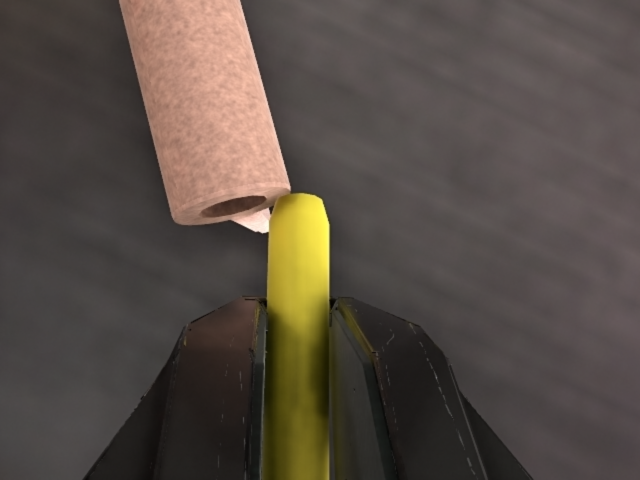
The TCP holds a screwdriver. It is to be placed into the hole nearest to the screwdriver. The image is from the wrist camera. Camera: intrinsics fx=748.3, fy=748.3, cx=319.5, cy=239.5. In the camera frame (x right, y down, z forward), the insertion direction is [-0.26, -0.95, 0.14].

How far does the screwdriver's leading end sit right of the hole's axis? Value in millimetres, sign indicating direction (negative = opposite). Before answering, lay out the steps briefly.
Leading end at x=299, y=202, hole at x=233, y=206
Gap along the axis ≈ 1.3 mm
Pushed straight in, it lands at x=297, y=193
Its miss has a component of 65.4 px right
Scale that way ≈ 7.22 px/mm
Offset = 65.4 / 7.22 = 9.1 mm
So: 9.1

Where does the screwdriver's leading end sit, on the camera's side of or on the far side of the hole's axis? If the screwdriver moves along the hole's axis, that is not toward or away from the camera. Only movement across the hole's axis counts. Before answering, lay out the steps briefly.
Leading end at x=299, y=202, hole at x=233, y=206
Gap along the axis ≈ 1.3 mm
Pushed straight in, it lands at x=297, y=193
Its miss has a component of 3.4 px away from the camera
Scale that way ≈ 1.54 px/mm
Offset = 3.4 / 1.54 = 2.2 mm
So: far side

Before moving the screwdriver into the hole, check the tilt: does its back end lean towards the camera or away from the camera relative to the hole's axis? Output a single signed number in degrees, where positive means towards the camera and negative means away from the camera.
12

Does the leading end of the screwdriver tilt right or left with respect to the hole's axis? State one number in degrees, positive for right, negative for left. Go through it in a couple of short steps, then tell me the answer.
Leading end at x=299, y=202
30 mm back along its center line: x=296, y=421
If it were straight, that would be at x=357, y=413
The difference has a component of 60.7 px left
At about 7.67 px/mm, that's 60.7 / 7.67 = 7.9 mm
Its back end leans asin(7.9 / 30) = 15° that way, so its leading end points right
So: 15

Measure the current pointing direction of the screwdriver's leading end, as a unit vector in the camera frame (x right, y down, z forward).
[0.00, -0.94, 0.34]

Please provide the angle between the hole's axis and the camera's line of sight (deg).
78
